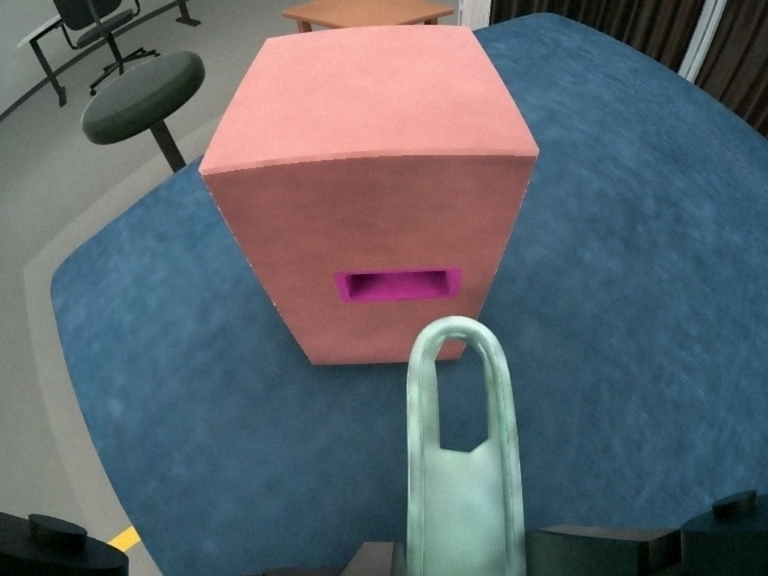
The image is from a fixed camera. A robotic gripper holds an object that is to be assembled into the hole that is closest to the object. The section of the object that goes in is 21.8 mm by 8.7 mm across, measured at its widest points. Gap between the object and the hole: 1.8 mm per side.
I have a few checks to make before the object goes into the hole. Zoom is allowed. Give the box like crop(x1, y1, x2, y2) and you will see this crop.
crop(330, 166, 740, 576)
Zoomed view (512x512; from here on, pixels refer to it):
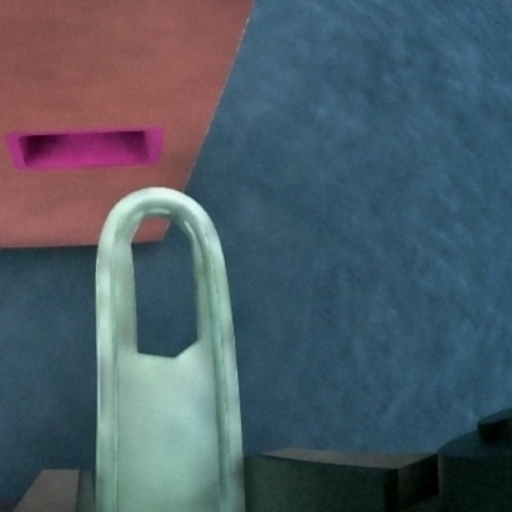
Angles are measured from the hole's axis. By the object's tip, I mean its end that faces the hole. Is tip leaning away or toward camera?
away
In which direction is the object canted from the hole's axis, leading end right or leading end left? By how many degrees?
right, 1°
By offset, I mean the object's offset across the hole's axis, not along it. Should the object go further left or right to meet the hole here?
left
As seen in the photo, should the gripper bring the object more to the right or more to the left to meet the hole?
It should bring it more to the left.
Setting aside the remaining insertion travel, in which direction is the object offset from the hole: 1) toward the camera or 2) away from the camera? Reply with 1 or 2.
1
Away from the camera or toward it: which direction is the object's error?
Toward the camera.
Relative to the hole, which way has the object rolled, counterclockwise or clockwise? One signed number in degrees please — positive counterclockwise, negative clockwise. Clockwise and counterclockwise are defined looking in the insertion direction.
-1
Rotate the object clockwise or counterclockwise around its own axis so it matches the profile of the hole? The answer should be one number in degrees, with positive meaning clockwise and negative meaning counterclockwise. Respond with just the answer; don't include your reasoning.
-1
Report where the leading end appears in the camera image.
(152, 195)
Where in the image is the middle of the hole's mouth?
(86, 150)
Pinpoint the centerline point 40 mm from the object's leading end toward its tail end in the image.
(169, 427)
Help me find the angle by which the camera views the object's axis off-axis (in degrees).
64°
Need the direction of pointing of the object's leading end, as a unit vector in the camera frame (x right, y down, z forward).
[0.00, -0.85, 0.53]
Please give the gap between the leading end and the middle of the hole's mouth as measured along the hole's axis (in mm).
11.2 mm
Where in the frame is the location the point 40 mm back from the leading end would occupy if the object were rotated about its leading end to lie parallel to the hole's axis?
(174, 426)
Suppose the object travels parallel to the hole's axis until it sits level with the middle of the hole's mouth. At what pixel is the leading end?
(145, 142)
